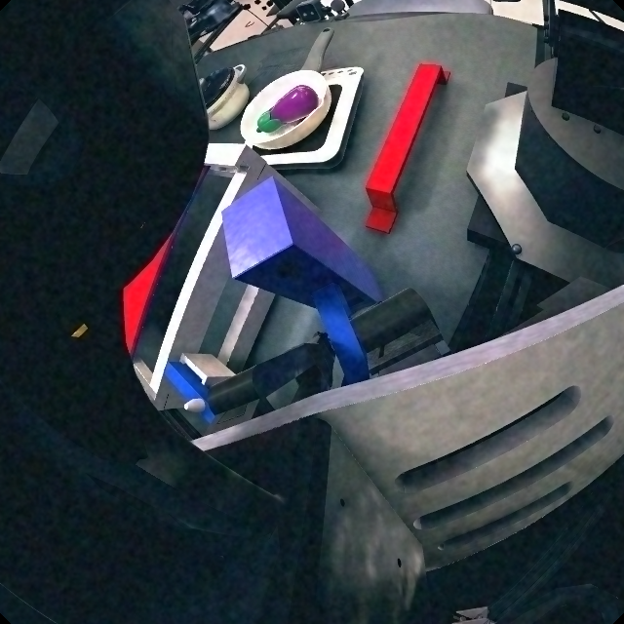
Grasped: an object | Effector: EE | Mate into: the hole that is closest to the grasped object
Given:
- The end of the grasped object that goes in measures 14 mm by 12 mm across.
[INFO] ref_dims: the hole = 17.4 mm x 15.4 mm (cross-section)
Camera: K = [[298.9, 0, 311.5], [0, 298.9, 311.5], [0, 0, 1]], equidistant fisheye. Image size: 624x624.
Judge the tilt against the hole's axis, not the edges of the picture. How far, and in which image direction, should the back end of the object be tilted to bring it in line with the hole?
5.0° to the left
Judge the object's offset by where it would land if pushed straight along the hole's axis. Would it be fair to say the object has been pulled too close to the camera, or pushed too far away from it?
pulled
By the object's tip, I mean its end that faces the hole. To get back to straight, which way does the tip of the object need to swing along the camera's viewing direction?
Away from the camera
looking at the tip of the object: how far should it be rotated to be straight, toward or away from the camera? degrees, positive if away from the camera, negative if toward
+8.9°
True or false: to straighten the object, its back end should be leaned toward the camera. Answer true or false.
true
